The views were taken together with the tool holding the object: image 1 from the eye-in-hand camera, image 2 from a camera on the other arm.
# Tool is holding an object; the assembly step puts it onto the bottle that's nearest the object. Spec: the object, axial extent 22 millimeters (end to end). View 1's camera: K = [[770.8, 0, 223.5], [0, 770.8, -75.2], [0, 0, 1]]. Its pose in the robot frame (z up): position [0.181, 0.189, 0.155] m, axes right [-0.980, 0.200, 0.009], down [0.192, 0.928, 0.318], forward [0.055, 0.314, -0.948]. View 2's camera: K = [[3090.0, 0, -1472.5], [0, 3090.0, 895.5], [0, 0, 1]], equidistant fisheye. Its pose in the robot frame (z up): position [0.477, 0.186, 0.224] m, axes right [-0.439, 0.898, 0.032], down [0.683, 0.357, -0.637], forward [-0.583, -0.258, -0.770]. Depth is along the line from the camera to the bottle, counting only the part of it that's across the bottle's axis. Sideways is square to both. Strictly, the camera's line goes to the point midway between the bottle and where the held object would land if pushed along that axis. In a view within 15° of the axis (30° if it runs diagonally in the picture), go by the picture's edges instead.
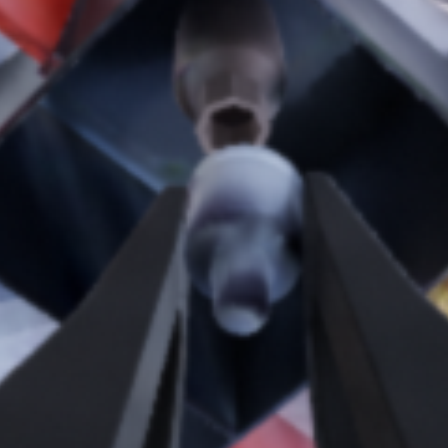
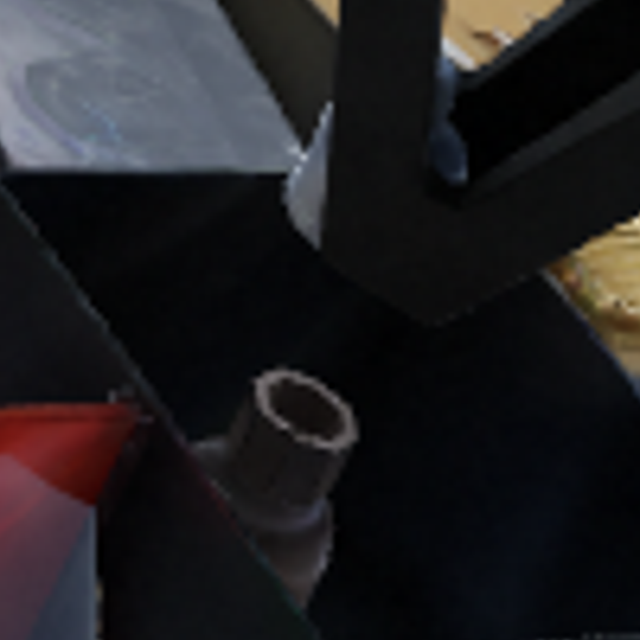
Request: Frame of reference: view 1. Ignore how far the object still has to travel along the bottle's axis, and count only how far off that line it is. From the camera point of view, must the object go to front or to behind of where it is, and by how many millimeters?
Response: To behind, 3.8 mm
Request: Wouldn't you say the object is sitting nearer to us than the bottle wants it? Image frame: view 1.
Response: Yes
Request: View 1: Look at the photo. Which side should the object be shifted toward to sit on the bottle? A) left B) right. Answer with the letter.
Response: A
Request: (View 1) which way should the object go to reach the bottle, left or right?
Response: left
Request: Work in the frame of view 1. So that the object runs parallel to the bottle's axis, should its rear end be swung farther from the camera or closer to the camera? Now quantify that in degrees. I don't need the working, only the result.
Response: Farther, 1°
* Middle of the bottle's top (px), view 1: [232, 130]
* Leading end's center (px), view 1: [247, 195]
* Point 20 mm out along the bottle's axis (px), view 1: [235, 208]
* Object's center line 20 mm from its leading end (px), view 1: [242, 305]
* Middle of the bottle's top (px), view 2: [305, 409]
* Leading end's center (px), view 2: [357, 225]
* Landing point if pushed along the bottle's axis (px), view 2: [277, 384]
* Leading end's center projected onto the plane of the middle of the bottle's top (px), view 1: [242, 110]
